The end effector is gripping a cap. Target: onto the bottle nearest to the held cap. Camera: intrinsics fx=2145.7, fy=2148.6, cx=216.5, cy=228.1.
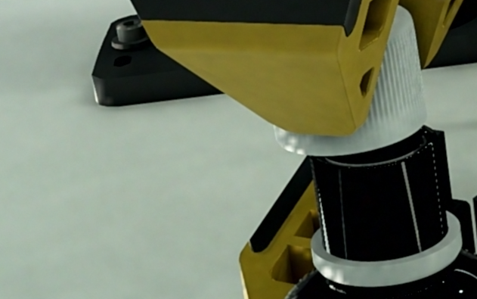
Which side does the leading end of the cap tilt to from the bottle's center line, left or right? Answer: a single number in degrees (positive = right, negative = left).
0.9
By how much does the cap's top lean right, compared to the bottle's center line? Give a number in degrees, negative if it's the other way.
-0.9
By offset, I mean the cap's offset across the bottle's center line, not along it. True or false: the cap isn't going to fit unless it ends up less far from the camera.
False
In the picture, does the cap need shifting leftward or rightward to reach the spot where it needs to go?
It needs shifting rightward.
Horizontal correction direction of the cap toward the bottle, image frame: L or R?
R
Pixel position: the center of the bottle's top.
[372, 144]
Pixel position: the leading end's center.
[351, 126]
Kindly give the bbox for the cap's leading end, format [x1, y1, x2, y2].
[276, 98, 427, 156]
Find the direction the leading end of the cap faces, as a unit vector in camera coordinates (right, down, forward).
[0.17, 0.91, 0.38]
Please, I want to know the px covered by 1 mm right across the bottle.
5.6
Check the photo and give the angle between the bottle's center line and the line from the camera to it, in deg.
68.8°
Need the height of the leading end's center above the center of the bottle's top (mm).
4.5 mm
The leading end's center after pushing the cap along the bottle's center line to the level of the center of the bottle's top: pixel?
[354, 149]
